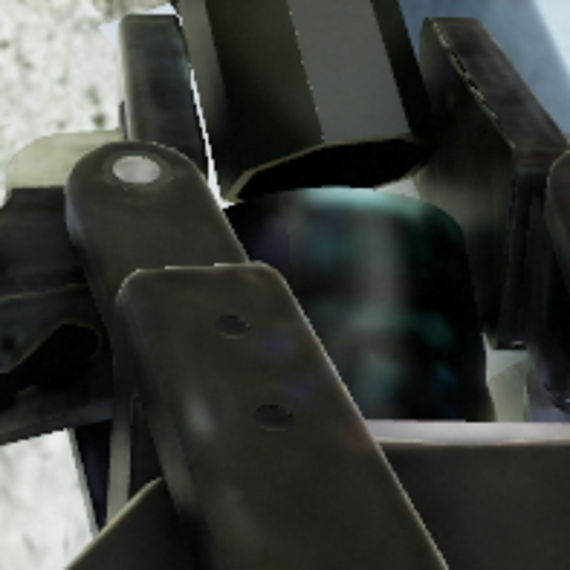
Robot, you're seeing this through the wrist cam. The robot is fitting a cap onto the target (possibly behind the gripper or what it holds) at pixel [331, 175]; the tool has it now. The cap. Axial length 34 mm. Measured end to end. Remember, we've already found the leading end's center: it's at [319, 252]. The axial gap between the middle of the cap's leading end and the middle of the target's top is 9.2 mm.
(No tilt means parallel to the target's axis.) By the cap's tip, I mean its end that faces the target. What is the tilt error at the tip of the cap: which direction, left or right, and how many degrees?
Right, 8°
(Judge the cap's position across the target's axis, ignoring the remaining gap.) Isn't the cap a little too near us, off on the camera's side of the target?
Yes
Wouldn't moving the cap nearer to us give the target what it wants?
No
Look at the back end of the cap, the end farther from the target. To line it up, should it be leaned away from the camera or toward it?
Away
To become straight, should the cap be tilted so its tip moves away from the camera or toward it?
It should be tilted so its tip moves toward the camera.
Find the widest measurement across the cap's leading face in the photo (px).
288 px
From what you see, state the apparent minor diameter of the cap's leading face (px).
121 px
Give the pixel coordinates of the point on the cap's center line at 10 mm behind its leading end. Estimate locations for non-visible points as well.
[329, 344]
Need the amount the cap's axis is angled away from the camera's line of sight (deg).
66°
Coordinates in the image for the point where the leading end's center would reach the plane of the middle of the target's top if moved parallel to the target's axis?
[298, 170]
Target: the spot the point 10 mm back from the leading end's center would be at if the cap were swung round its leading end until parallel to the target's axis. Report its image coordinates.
[343, 347]
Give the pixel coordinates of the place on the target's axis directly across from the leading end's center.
[352, 255]
